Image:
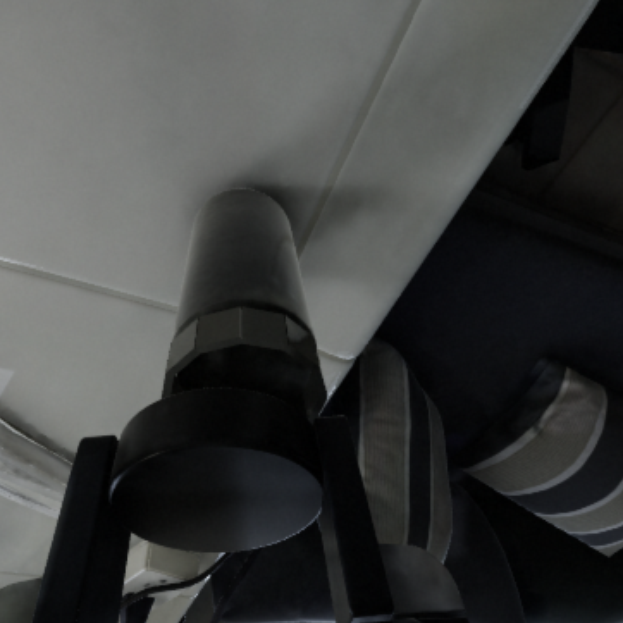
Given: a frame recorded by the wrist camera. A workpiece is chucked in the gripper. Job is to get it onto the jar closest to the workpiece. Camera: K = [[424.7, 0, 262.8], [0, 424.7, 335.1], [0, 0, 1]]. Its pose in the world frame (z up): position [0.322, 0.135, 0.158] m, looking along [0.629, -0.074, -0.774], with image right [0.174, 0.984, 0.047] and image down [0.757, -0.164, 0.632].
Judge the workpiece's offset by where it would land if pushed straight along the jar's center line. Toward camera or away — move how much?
7.1 mm toward the camera.

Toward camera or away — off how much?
7.1 mm away from the camera.

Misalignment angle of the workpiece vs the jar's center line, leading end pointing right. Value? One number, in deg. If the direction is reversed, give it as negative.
-1

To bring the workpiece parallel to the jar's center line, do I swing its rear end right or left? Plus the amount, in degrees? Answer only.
left, 1°

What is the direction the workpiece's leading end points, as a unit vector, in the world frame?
[-0.03, -0.01, -1.00]

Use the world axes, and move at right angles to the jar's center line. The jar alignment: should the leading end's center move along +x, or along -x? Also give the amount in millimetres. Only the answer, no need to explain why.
-x, 5.6 mm

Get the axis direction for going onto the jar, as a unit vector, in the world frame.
[0.00, 0.00, -1.00]

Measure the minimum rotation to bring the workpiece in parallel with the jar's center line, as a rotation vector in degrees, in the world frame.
[0, -2, 0]

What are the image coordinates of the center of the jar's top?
(244, 401)

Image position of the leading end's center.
(220, 453)

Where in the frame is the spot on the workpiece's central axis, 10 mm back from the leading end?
(220, 494)

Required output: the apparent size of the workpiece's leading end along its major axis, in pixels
200 px

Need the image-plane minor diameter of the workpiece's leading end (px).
116 px

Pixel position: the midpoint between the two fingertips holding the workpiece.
(220, 441)

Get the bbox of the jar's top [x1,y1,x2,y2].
[161, 336, 327, 451]

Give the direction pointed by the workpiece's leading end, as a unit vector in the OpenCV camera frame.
[-0.06, -0.65, 0.76]

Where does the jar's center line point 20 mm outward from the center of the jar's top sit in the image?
(246, 475)

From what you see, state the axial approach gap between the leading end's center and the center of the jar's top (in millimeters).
9.7 mm

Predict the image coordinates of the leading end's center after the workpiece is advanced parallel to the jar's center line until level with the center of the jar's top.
(221, 420)
